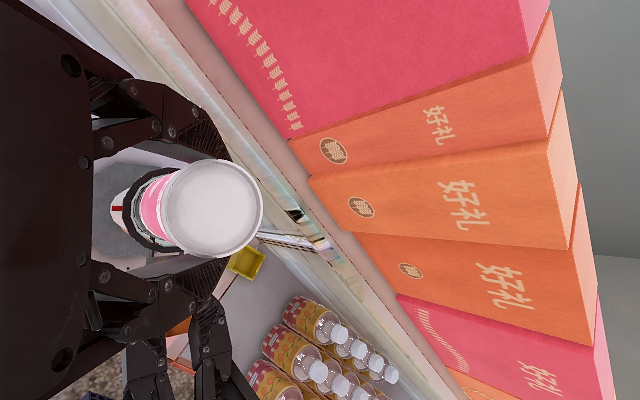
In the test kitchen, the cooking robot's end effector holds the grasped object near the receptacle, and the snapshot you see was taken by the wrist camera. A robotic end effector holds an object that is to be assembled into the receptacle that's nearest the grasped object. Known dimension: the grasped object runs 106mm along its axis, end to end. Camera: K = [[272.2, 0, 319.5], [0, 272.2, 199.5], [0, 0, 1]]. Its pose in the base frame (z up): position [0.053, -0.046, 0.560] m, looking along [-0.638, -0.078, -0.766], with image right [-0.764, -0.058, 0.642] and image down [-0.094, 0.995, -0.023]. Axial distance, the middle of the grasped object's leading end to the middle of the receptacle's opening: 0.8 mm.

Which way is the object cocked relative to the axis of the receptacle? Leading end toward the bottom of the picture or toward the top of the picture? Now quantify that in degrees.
0 degrees
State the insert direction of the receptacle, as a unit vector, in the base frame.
[0.00, 0.00, -1.00]
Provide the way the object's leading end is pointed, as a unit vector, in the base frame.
[-0.01, -0.01, -1.00]
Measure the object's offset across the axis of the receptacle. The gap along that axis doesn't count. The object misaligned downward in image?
No
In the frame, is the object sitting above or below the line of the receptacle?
Above
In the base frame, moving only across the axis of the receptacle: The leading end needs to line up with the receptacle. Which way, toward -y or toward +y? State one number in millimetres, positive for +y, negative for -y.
3
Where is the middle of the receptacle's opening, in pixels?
[174, 210]
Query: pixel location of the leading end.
[178, 207]
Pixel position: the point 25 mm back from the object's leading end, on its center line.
[185, 207]
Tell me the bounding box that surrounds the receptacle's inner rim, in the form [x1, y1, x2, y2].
[131, 174, 211, 245]
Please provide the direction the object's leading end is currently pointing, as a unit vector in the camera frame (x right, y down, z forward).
[-0.63, 0.02, 0.77]
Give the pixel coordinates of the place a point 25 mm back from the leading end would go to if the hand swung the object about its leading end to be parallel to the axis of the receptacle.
[185, 207]
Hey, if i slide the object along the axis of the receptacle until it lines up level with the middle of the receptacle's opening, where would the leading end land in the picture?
[178, 207]
